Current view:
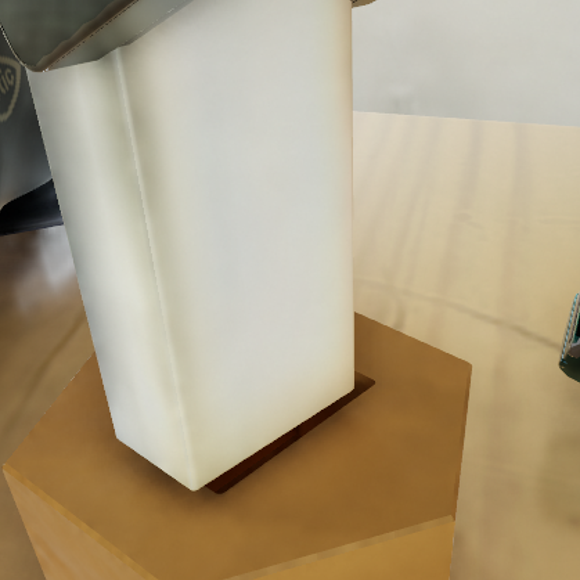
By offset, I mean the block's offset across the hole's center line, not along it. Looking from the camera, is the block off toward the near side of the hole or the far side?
Near side

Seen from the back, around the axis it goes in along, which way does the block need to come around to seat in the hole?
Counterclockwise

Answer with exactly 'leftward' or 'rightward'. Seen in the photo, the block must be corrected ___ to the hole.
rightward
